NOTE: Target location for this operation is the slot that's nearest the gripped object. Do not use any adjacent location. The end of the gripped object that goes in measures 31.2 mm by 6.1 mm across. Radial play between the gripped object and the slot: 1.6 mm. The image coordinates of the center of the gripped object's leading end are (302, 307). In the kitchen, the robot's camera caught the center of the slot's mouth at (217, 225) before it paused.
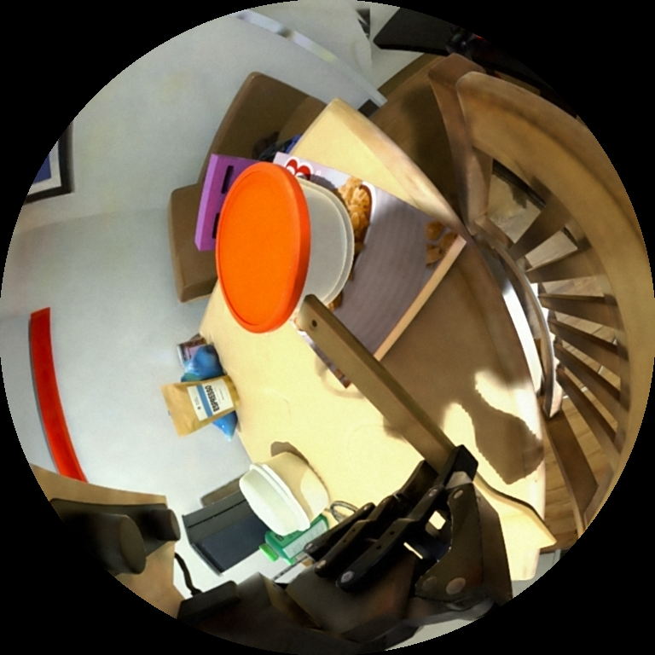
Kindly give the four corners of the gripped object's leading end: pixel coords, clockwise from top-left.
(305, 293), (311, 292), (300, 319), (295, 321)
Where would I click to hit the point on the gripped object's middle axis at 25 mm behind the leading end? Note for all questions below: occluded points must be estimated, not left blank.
(323, 330)
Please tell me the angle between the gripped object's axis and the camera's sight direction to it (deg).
61
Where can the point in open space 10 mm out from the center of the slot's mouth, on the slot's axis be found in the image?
(219, 229)
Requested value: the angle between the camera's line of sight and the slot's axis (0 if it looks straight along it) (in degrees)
30
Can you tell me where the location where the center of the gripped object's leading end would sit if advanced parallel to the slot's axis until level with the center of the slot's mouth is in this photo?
(229, 220)
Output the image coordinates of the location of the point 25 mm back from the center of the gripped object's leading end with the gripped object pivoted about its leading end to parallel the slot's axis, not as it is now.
(322, 330)
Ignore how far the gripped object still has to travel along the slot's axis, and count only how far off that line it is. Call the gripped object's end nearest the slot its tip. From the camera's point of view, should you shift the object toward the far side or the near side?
The near side
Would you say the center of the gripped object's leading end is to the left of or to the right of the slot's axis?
right
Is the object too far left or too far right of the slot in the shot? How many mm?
Right, 16 mm
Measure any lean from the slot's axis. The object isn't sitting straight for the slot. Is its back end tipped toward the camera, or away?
Away
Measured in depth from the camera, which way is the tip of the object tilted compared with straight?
Toward the camera
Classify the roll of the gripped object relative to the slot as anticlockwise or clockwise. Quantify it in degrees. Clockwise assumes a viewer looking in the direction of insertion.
3 degrees anticlockwise
